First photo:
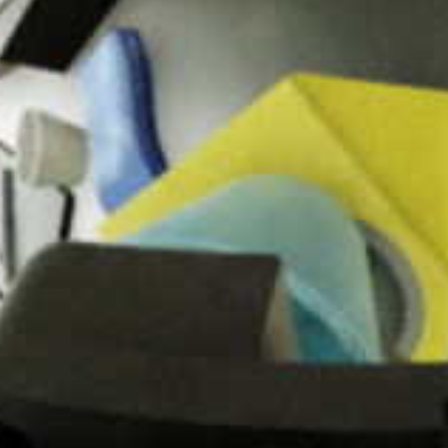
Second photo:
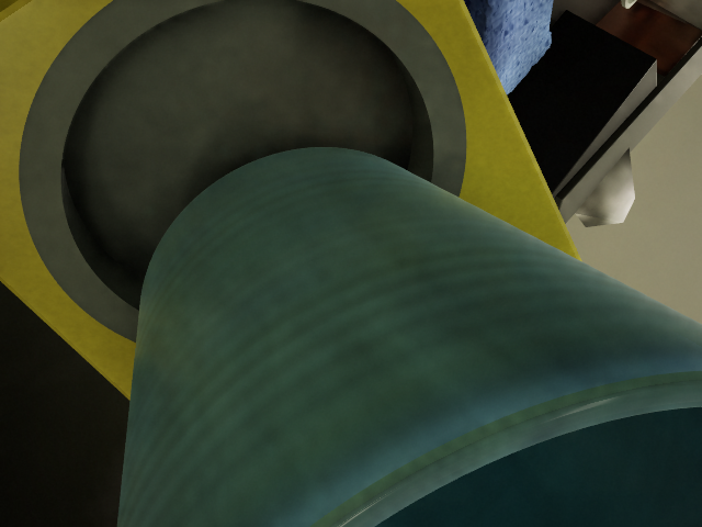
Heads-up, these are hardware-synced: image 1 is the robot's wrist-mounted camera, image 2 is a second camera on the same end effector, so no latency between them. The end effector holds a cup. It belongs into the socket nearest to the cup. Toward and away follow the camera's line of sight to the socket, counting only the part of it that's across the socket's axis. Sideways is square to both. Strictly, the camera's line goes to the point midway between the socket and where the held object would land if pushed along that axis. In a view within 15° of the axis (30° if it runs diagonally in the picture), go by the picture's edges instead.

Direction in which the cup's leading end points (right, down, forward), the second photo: [-0.31, -0.44, 0.84]
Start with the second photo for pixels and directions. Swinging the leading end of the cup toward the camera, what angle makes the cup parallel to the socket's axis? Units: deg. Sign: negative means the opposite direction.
+4
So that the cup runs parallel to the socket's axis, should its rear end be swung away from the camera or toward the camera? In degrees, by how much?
4 degrees away
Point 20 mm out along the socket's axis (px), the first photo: (303, 338)
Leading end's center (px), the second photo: (304, 298)
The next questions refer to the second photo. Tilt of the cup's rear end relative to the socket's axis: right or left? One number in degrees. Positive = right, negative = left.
+5
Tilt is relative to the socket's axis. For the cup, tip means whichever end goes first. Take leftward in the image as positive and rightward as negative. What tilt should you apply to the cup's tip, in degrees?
-5°
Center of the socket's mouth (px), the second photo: (257, 185)
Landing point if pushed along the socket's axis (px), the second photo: (301, 288)
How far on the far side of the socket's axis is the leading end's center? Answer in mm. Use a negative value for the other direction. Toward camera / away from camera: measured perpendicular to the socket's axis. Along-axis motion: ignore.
+22
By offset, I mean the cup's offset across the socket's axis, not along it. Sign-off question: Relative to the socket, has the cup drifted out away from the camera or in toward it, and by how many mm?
Out away from the camera, 22 mm
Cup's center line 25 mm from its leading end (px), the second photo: (350, 380)
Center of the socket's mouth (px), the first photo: (311, 312)
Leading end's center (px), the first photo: (277, 256)
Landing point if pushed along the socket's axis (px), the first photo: (279, 253)
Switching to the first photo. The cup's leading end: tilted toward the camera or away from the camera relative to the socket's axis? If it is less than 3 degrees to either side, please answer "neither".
Toward
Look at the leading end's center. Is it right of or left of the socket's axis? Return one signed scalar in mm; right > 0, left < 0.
-16
